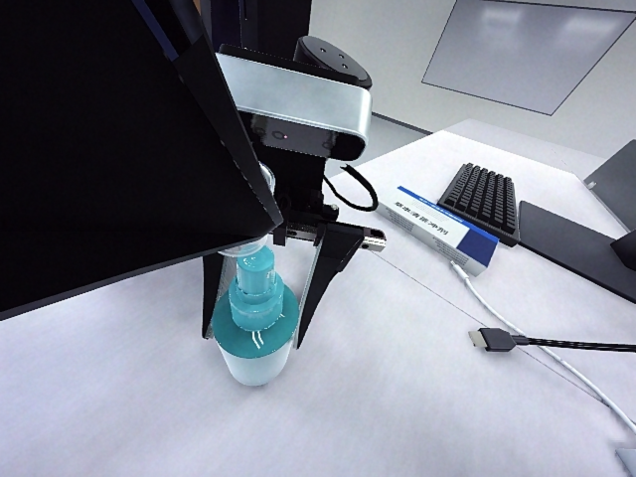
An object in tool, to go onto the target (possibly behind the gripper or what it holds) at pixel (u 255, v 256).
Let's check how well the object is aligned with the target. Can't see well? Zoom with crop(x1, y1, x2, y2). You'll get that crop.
crop(180, 190, 290, 300)
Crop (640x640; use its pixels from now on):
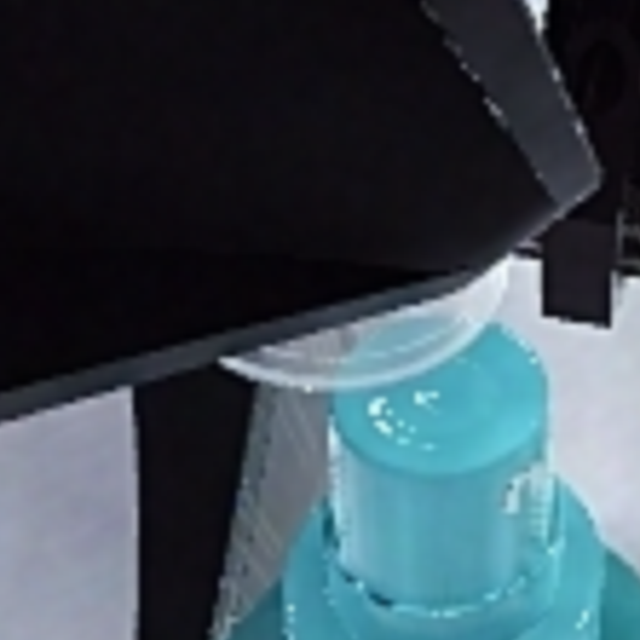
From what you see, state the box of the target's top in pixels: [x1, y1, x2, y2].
[328, 310, 550, 473]
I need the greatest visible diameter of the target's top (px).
222 px
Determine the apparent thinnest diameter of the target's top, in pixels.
162 px
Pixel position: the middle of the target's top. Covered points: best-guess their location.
(441, 386)
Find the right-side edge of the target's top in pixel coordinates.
(550, 374)
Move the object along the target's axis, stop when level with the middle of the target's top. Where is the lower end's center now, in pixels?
(352, 364)
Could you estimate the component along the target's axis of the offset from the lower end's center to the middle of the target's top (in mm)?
10 mm
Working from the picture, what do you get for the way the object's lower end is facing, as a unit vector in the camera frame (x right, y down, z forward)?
[-0.31, 0.62, 0.72]
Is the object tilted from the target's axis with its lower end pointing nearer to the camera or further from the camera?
Further
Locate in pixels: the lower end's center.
(337, 252)
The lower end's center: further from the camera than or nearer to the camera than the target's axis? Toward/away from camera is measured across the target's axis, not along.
Further
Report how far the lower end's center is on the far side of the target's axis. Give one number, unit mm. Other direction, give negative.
+3
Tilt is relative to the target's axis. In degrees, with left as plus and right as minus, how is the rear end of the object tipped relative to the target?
-6°
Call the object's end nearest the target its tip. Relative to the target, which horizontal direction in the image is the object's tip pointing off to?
Left
